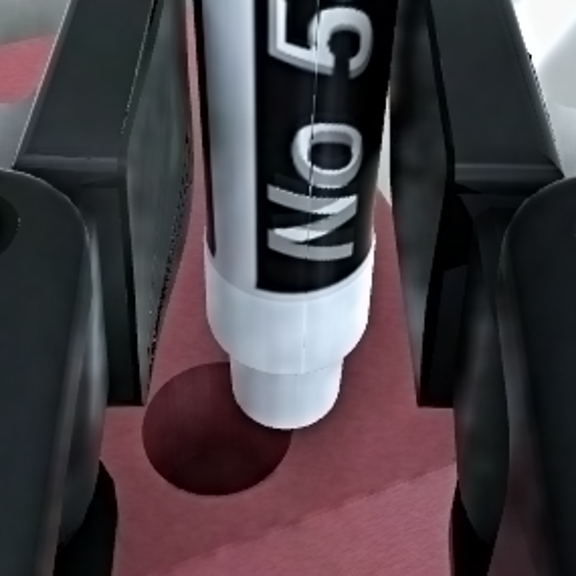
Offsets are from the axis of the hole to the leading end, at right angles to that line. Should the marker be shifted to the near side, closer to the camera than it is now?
No
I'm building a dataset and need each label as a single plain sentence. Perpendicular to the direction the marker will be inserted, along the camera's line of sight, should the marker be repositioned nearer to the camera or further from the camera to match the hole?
It should be repositioned further from the camera.
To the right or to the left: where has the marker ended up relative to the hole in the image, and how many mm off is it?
To the right, 8.0 mm
